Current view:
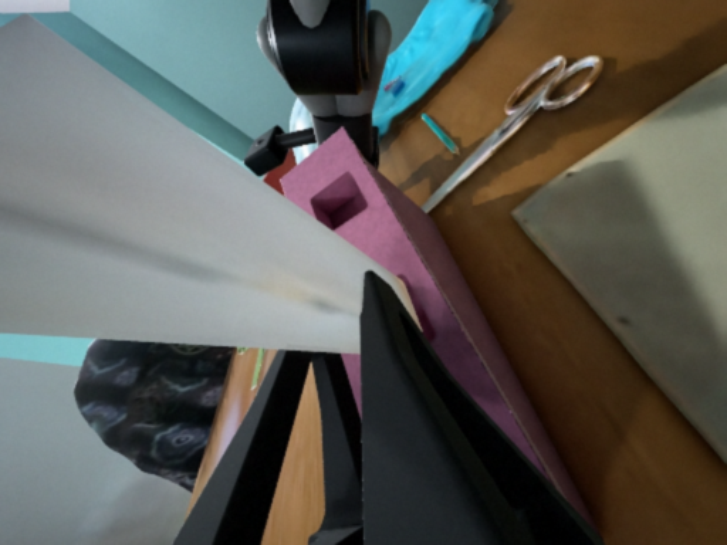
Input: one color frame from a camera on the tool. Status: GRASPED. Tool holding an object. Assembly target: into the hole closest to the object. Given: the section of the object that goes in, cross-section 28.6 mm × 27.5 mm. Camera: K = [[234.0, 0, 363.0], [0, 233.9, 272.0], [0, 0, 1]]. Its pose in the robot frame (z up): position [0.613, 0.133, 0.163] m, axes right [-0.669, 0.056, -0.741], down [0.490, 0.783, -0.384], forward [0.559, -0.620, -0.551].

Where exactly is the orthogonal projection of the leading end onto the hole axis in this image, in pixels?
[385, 317]
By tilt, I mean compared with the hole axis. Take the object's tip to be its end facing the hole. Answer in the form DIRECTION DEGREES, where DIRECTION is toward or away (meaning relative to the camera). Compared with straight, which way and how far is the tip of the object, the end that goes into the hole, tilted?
toward 6
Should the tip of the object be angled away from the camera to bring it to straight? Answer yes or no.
yes
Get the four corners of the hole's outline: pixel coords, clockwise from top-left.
[347, 302], [403, 270], [438, 337], [372, 368]
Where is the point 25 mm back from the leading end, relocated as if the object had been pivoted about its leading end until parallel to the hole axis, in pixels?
[361, 310]
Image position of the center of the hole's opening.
[388, 318]
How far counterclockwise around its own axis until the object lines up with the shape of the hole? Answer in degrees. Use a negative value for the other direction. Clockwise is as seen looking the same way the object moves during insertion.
+5
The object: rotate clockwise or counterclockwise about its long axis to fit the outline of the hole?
counterclockwise
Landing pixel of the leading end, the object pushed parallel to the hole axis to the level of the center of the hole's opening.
[388, 317]
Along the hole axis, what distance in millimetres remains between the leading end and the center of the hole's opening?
4 mm
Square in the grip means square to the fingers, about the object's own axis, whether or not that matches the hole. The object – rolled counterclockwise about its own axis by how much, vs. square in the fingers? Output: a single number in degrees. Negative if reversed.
-1
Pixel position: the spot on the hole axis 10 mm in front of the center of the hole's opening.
[380, 315]
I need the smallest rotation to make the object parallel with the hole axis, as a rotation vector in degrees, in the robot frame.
[-5, -4, -1]
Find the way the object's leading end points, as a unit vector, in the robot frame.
[0.25, -0.21, -0.95]
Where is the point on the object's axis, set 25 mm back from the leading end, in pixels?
[355, 305]
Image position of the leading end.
[386, 316]
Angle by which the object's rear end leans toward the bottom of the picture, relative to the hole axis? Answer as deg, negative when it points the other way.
-2
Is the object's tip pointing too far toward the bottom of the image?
Yes
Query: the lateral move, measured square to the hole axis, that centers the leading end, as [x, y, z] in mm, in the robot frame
[0.3, 0.1, 0.1]
